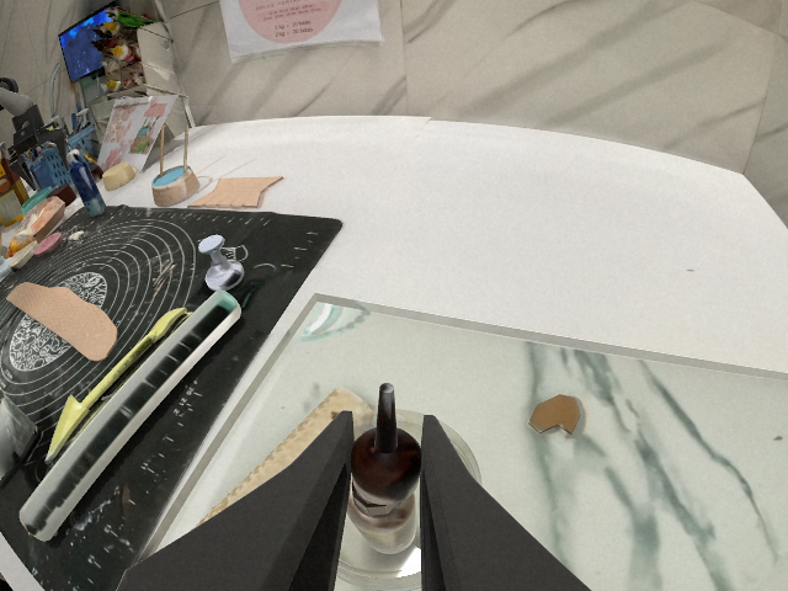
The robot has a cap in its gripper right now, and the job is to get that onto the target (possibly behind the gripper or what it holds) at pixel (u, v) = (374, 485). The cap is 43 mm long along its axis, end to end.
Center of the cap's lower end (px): (385, 478)
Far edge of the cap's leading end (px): (377, 452)
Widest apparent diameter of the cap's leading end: 66 px
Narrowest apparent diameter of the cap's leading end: 55 px
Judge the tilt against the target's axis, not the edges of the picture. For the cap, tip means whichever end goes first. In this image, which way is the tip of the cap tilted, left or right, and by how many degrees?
Left, 7 degrees
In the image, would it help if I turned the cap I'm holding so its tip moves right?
Yes
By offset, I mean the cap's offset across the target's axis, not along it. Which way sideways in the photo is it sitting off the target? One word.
right
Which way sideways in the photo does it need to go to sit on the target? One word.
left
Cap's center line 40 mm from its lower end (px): (386, 394)
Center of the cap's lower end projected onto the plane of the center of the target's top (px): (387, 485)
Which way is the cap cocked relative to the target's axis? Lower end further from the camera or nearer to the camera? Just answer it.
Nearer
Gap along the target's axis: 6.9 mm
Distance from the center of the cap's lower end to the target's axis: 4.1 mm
